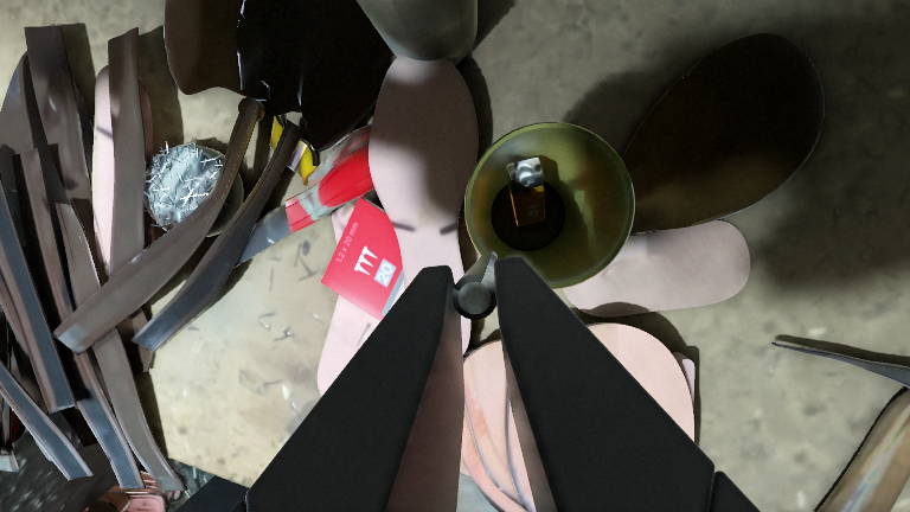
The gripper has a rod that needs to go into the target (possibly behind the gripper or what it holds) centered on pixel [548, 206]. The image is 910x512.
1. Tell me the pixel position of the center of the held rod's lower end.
(490, 256)

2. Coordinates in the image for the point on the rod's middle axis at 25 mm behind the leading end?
(489, 259)

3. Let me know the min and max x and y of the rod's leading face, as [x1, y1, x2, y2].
[483, 249, 497, 263]

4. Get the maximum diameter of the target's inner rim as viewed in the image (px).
163

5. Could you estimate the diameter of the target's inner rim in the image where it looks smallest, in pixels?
158

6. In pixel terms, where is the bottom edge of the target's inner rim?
(547, 286)

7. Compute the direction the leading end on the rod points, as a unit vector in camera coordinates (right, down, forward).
[0.10, -0.04, 0.99]

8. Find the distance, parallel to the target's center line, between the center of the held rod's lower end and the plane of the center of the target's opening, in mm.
Can't tell exactly when looking along the axis: probably 0 to 19 mm. A side view would settle it.

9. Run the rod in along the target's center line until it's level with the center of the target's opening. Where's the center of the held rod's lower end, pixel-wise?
(490, 256)

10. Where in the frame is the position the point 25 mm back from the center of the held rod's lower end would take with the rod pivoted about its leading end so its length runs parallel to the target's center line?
(489, 260)

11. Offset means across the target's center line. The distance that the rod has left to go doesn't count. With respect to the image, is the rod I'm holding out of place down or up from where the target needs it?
down

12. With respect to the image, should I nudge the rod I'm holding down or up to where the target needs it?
up

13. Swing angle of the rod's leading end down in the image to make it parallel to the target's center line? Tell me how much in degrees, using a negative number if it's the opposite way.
-1

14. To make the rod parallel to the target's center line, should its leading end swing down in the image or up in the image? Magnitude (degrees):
1° up

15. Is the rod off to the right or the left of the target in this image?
The left

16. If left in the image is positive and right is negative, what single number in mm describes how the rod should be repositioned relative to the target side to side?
-25 mm

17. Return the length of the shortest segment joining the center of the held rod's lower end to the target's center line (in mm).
33
